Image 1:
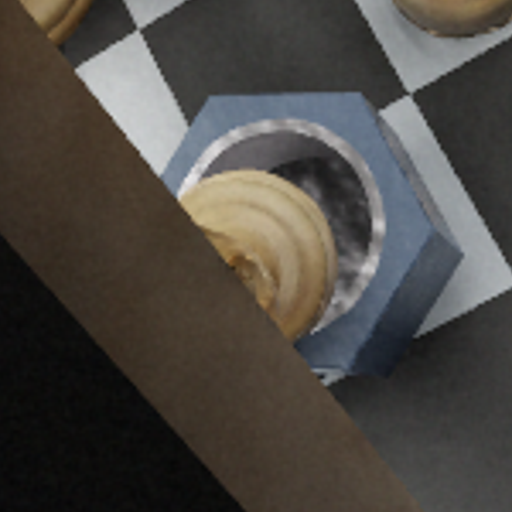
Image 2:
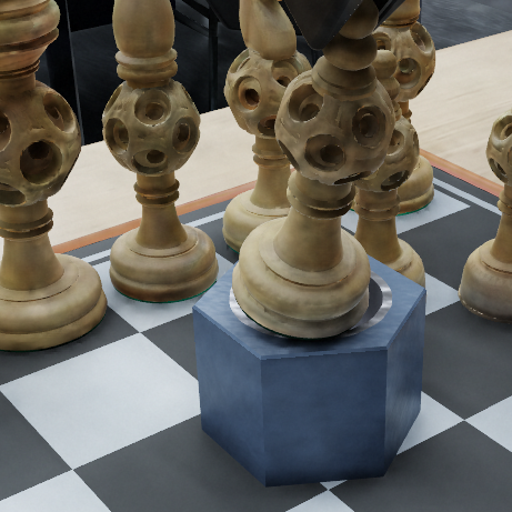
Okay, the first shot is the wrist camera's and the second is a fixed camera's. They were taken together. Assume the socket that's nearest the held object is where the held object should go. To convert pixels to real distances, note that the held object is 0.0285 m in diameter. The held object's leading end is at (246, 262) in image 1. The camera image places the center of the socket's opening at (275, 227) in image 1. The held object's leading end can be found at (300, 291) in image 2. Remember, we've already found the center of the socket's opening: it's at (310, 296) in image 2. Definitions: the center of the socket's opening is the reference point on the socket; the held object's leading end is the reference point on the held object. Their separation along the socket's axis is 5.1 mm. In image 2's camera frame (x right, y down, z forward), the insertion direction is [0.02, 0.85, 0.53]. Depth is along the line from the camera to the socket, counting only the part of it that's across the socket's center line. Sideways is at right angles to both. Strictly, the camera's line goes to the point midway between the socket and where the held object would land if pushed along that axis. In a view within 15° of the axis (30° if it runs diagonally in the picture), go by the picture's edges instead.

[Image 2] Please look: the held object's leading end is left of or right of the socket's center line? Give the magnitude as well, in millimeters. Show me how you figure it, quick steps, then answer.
Leading end at (300, 291), socket at (310, 296)
Gap along the axis ≈ 5.1 mm
Pushed straight in, it lands at (300, 312)
Its miss has a component of 10.3 px left
Scale that way ≈ 4.75 px/mm
Offset = 10.3 / 4.75 = 2.2 mm
Final answer: Left, 2.2 mm
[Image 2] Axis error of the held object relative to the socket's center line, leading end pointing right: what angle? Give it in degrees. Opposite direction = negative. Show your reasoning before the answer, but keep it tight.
Leading end at (300, 291)
50 mm back along its center line: (339, 85)
If it were straight, that would be at (295, 53)
The difference has a component of 42.4 px right
At about 5.62 px/mm, that's 42.4 / 5.62 = 7.5 mm
Its back end leans asin(7.5 / 50) = 9° that way, so its leading end points left
Final answer: -9
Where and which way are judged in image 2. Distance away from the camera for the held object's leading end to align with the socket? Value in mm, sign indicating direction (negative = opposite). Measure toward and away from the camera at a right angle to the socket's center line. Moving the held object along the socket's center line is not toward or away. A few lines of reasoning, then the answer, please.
Image 2: leading end at (300, 291), socket at (310, 296)
Image 1: leading end at (246, 262), socket at (275, 227)
Let g be the gap along the axis, d the offset away from image 2's camera, and s the offset to the right in image 2
s ≈ -2.2 mm
In image 2 it looks 1.0 mm out along the axis: 0.86 g + 0.51 d = 1.0
In image 1 it looks 6.9 mm across the axis (down is positive): -0.94 d - 0.33 s = 6.9
Solving: g = 5.1 mm, d = -6.6 mm
Final answer: 6.6
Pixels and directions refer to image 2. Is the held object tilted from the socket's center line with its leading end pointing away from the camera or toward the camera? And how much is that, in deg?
Away, 13°
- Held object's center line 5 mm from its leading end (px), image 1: (241, 266)
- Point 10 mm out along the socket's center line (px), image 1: (257, 217)
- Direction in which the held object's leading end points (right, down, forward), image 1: [0.23, -0.07, 0.97]
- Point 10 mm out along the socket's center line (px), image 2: (309, 254)
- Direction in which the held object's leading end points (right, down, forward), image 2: [-0.14, 0.70, 0.70]
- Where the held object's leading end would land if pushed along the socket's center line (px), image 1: (256, 265)
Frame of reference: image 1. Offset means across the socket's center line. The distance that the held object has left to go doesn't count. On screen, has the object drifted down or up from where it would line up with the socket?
Down
